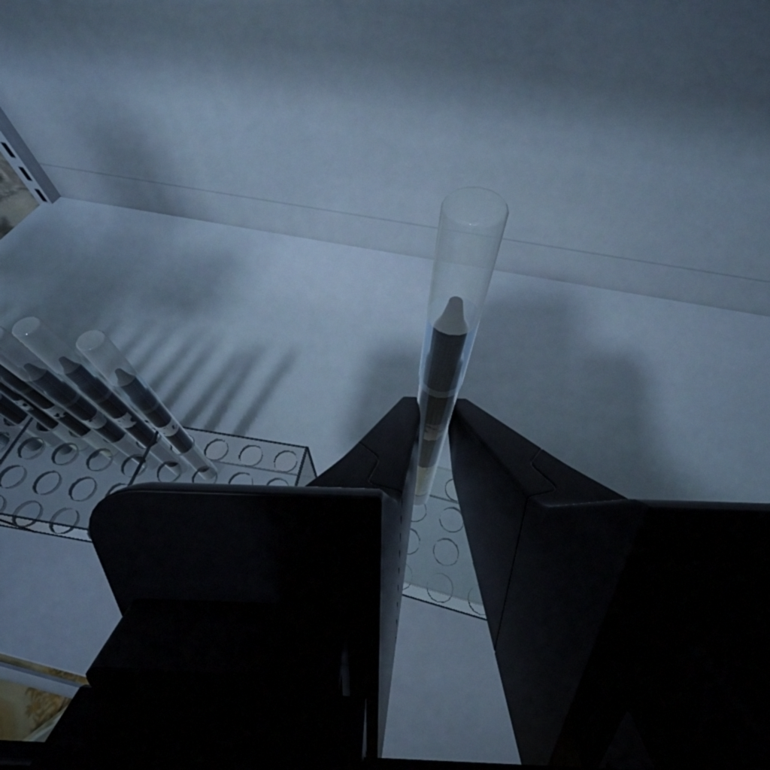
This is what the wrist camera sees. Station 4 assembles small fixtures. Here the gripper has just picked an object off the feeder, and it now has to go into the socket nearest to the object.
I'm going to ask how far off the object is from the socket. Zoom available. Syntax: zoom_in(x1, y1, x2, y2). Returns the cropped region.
zoom_in(350, 440, 460, 550)
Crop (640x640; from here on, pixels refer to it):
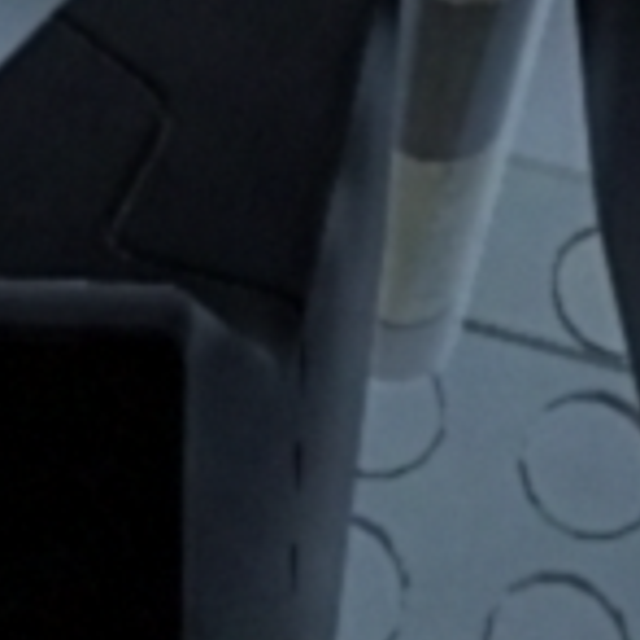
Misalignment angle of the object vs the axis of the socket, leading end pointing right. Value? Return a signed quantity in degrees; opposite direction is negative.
1
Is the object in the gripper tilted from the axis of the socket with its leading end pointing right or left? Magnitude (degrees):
1 degree right
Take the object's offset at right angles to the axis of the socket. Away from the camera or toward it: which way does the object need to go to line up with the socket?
away
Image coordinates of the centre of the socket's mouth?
[375, 403]
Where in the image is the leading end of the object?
[391, 324]
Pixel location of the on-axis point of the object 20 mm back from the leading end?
[410, 224]
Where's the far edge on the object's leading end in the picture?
[408, 261]
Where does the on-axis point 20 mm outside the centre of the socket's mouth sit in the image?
[395, 329]
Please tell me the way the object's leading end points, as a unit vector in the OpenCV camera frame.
[0.00, 0.55, 0.84]
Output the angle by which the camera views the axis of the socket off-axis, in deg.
17
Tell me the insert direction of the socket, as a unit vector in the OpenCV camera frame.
[-0.02, 0.54, 0.84]
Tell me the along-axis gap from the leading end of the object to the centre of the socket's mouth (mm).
35.9
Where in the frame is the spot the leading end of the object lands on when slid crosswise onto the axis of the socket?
[414, 261]
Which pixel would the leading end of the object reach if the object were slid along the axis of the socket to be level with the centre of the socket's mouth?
[355, 458]
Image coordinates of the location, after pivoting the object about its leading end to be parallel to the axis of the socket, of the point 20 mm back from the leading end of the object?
[417, 226]
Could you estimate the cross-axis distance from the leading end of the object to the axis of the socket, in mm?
5.0
